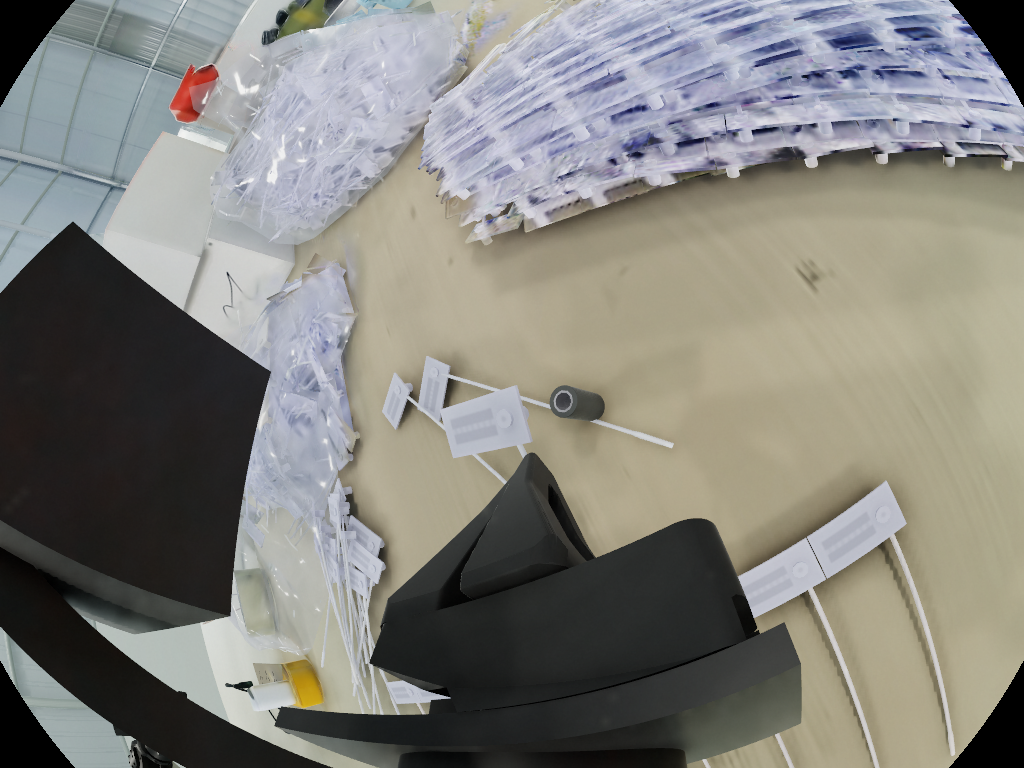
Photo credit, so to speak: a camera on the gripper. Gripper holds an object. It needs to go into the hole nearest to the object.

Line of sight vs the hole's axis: 31 deg
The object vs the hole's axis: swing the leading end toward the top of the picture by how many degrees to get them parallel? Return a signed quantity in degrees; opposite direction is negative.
-13
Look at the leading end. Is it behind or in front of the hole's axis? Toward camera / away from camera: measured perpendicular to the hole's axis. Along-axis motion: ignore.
In front
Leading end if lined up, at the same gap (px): (522, 393)
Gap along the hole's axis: 30 mm
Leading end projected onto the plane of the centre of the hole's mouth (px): (562, 418)
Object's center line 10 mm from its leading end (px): (506, 418)
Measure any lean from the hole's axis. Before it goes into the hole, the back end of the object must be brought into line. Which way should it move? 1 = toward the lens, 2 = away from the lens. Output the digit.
2
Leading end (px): (522, 413)
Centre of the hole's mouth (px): (563, 401)
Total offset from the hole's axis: 8 mm
